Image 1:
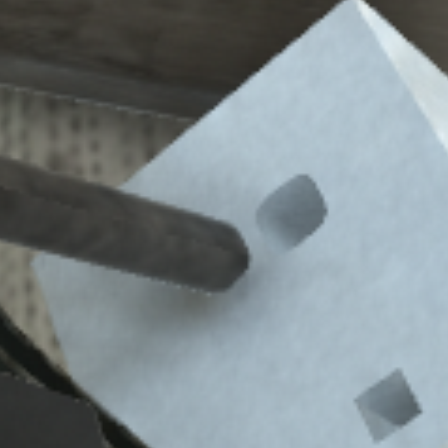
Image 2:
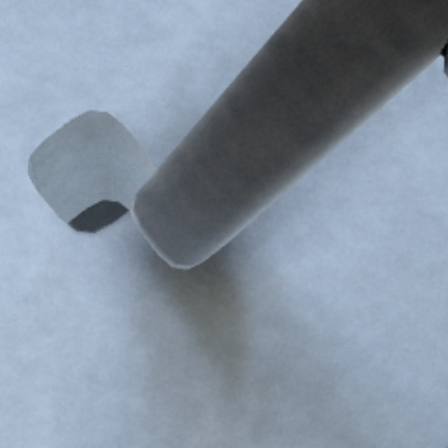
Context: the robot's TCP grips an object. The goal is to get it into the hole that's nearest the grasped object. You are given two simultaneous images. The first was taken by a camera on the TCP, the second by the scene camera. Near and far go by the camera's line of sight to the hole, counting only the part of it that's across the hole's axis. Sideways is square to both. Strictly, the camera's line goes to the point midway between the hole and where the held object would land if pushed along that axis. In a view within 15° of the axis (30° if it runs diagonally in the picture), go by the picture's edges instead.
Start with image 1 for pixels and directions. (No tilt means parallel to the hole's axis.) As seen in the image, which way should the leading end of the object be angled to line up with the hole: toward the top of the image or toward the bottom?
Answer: bottom
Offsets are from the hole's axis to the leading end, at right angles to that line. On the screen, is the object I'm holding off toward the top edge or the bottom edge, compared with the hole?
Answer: bottom
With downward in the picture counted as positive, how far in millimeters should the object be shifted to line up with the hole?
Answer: -8 mm
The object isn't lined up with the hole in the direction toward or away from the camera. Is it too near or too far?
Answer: Too far
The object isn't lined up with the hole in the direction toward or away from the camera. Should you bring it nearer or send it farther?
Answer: Nearer
